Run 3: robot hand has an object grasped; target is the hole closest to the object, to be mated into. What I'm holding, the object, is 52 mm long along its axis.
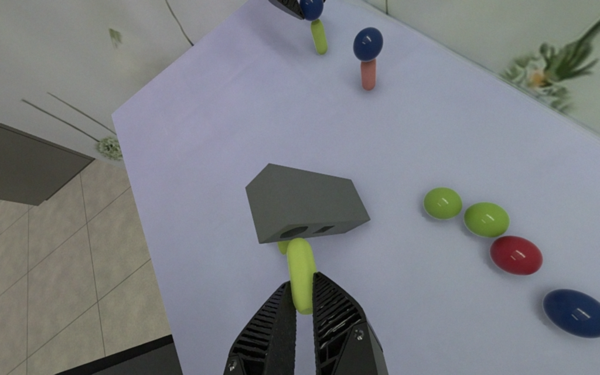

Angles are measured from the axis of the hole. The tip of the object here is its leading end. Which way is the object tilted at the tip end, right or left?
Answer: Right
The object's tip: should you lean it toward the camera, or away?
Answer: toward
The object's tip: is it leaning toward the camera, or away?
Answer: away
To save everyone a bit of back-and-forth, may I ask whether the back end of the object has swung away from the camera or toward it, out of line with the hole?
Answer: Toward
